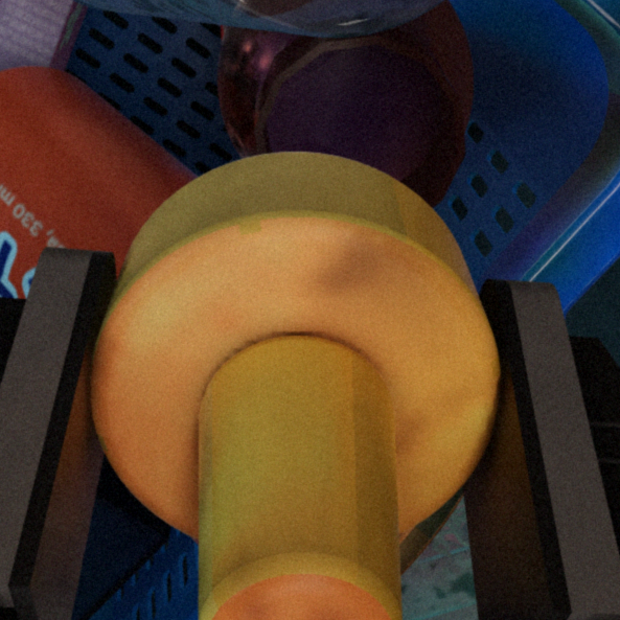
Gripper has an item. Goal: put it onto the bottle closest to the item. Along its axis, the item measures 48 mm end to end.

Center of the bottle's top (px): [361, 142]
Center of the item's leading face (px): [295, 312]
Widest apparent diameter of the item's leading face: 349 px
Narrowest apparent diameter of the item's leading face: 304 px
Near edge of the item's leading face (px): [267, 149]
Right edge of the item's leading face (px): [468, 288]
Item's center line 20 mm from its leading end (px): [296, 414]
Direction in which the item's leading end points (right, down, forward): [-0.03, -0.42, 0.91]
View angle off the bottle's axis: 19 deg
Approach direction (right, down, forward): [-0.04, -0.40, 0.92]
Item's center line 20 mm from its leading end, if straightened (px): [298, 410]
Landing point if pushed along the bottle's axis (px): [289, 164]
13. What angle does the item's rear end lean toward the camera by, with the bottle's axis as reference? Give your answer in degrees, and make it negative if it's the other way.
-1
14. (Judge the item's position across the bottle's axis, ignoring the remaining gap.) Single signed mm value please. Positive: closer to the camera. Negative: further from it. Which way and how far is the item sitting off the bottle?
-2.0
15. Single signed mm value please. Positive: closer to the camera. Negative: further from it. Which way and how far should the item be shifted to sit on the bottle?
2.0
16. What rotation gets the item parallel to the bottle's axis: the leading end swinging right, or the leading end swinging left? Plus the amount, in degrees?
1 deg left
